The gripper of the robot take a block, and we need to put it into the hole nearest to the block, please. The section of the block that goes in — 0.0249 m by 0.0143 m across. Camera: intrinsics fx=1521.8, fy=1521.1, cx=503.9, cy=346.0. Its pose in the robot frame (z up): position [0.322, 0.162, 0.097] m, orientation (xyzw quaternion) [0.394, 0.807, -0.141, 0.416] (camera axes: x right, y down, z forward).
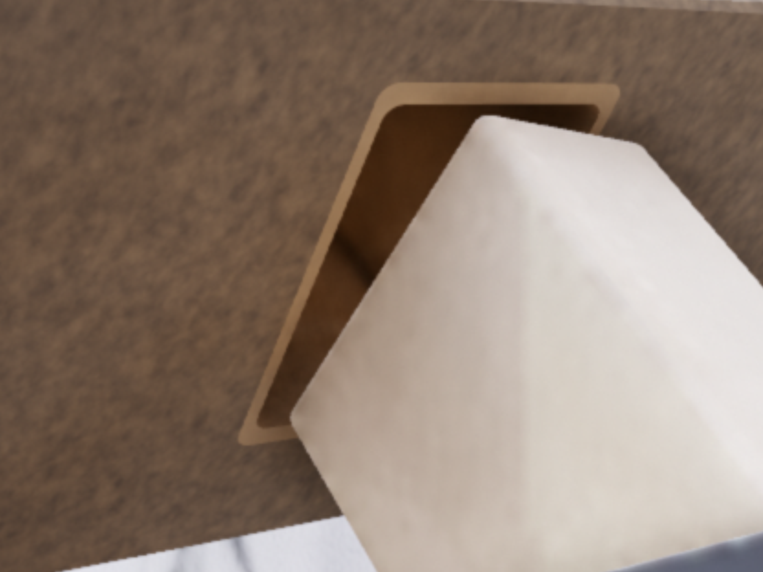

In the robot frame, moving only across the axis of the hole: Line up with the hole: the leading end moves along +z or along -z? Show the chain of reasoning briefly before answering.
Move right ≈ -1.6 mm, along [-0.71, 0.05, -0.70]
Move to the far side ≈ 0.4 mm, along [0.70, -0.05, -0.71]
z: -1.6 × -0.7 + 0.4 × -0.71 = 0.8 mm
Answer: +z
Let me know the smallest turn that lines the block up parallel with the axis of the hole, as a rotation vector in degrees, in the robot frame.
[-1, 0, -1]
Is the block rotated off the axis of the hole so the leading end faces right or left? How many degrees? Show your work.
Leading end at (459, 279)
20 mm back along its center line: (629, 520)
If it were straight, that would be at (630, 521)
The difference has a component of 0.1 px left
At about 17.92 px/mm, that's 0.1 / 17.92 = 0.0 mm
Its tail end leans asin(0.0 / 20) = 0° that way
Answer: 0°
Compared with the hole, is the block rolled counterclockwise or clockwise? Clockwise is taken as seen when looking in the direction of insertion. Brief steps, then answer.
Across its leading end, its midline runs from (366, 417) to (563, 122)
Matched to the hole, that would run from (393, 415) to (536, 120)
So it's rolled about 10° clockwise
Answer: Clockwise
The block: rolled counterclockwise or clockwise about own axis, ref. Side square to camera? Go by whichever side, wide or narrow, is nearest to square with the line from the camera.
Counterclockwise
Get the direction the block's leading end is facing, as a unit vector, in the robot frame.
[-0.06, -1.00, -0.01]
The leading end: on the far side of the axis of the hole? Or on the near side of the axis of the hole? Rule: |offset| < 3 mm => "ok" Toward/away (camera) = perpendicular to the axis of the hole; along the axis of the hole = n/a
ok
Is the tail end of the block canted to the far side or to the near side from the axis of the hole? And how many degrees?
Near side, 1°
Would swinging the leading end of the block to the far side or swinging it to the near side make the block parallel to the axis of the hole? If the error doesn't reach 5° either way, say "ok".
ok
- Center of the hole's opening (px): (423, 272)
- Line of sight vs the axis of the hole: 55°
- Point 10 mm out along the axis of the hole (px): (500, 384)
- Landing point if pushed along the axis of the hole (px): (442, 254)
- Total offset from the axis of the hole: 1.7 mm
